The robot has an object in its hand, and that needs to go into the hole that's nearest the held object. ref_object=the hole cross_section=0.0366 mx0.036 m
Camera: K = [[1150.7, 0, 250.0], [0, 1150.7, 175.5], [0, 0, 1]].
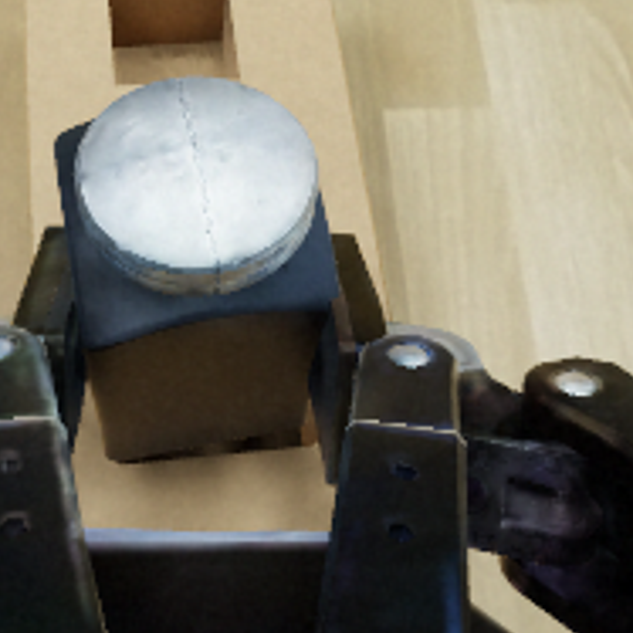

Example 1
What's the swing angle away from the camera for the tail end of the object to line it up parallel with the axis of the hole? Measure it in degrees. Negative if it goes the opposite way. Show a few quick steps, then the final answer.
If it were straight, the object would be seen about 20° from end-on
It's seen about 21° from end-on
Its tail end leans 21 - 20 = 1° farther from the camera, so its bottom points closer to the camera
Final answer: -1
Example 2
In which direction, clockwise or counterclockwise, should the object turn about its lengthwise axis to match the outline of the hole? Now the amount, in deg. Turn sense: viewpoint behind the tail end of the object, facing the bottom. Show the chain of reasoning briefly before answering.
Across its bottom, its midline runs from (90, 368) to (286, 334)
Matched to the hole, that would run from (89, 359) to (288, 342)
So it's rolled about 5° counterclockwise
Final answer: Clockwise, 5°
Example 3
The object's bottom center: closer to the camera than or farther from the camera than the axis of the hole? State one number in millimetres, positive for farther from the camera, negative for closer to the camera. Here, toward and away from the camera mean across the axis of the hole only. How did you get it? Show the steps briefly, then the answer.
Bottom at (190, 351), hole at (206, 356)
Gap along the axis ≈ 1.1 mm
Pushed straight in, it lands at (190, 353)
Its miss has a component of 1.7 px farther from the camera
Scale that way ≈ 5.32 px/mm
Offset = 1.7 / 5.32 = 0.3 mm
Final answer: 0.3
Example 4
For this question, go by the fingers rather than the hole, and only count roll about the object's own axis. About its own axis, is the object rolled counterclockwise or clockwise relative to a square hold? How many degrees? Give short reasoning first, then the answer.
Across its bottom, its midline runs from (90, 368) to (286, 334)
Square in the fingers, that would run from (89, 348) to (289, 353)
So it's rolled about 12° counterclockwise
Final answer: Counterclockwise, 12°
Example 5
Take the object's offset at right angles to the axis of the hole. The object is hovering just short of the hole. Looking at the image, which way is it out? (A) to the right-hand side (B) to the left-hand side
B
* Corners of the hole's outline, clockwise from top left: (98, 272), (294, 256), (322, 445), (109, 466)
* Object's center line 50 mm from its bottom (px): (199, 222)
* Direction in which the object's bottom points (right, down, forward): [-0.07, 0.49, 0.87]
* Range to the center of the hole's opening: 20.8 cm
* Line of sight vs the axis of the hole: 20°
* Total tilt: 1°
